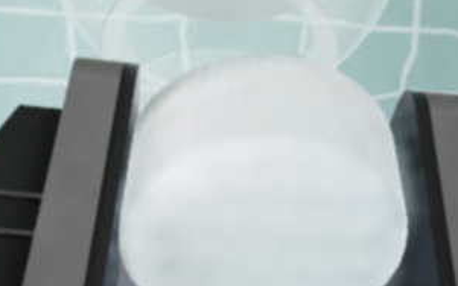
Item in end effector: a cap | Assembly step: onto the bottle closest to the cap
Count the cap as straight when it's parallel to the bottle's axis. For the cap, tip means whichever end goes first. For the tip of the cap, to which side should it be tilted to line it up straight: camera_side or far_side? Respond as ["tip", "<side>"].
["tip", "camera_side"]

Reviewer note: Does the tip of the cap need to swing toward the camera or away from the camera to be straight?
The tip needs to swing 4° toward the camera.

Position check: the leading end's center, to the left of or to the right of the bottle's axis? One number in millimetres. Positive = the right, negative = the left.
+5.3

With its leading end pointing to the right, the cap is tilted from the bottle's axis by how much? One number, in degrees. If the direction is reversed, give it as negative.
-1

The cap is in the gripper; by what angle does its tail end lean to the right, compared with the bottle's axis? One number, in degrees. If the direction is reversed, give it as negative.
+1

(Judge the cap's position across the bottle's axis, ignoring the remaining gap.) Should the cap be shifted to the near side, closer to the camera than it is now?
No
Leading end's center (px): (261, 159)
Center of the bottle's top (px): (216, 132)
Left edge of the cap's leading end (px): (127, 158)
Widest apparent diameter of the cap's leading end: 266 px
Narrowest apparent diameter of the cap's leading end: 197 px
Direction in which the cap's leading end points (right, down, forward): [-0.05, -0.59, 0.81]
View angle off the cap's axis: 43 degrees
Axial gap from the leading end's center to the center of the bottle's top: 5.1 mm
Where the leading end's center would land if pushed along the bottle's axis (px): (261, 128)
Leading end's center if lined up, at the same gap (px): (215, 163)
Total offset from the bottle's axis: 5.4 mm
